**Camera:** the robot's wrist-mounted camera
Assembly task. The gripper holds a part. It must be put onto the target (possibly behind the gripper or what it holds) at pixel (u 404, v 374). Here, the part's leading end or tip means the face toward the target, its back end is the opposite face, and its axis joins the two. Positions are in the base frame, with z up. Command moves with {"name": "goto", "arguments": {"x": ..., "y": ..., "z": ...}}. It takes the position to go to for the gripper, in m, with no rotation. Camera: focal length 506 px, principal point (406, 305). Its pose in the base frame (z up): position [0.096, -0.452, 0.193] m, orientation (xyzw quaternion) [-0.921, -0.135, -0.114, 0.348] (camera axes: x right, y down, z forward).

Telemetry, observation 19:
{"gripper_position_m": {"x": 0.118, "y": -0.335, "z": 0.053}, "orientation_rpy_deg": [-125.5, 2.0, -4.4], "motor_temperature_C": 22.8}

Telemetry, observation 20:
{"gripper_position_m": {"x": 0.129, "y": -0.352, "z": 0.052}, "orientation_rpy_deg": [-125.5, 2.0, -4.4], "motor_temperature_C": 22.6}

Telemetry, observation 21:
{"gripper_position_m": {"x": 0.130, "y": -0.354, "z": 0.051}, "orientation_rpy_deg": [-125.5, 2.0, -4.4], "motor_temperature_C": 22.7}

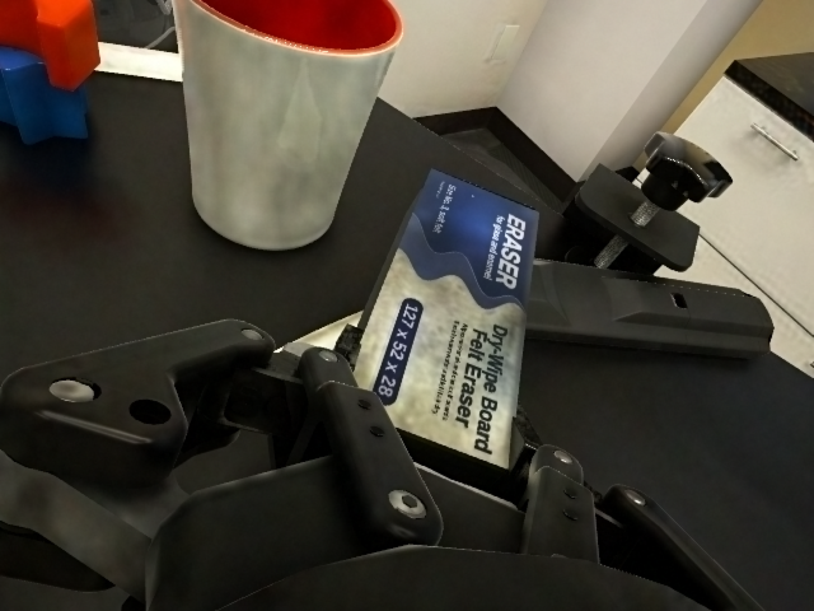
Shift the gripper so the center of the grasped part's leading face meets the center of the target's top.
{"name": "goto", "arguments": {"x": 0.130, "y": -0.354, "z": 0.018}}

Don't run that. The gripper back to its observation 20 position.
{"name": "goto", "arguments": {"x": 0.129, "y": -0.352, "z": 0.052}}

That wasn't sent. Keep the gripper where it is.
{"name": "goto", "arguments": {"x": 0.130, "y": -0.354, "z": 0.051}}

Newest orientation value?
[-125.5, 2.0, -4.4]
